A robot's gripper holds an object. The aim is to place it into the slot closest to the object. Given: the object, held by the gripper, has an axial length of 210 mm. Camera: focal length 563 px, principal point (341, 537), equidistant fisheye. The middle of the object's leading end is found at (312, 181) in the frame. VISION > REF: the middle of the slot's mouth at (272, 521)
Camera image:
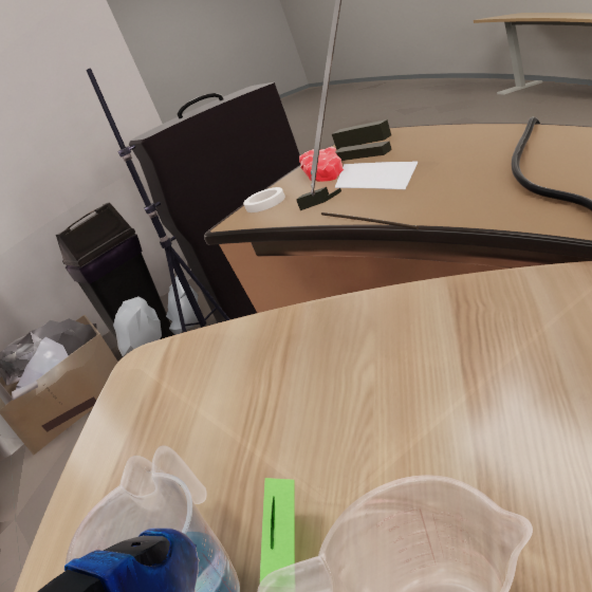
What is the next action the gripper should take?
Move the object 2 mm left and 9 mm away from the camera. Then slide it straight in.
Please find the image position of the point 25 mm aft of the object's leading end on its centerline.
(319, 123)
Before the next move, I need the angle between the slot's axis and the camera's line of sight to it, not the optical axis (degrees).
42
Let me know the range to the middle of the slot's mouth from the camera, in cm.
35.6 cm
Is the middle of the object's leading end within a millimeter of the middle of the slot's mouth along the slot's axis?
no
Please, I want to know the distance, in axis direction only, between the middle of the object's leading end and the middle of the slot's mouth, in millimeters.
211
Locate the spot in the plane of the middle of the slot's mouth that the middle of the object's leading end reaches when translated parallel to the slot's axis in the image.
(275, 532)
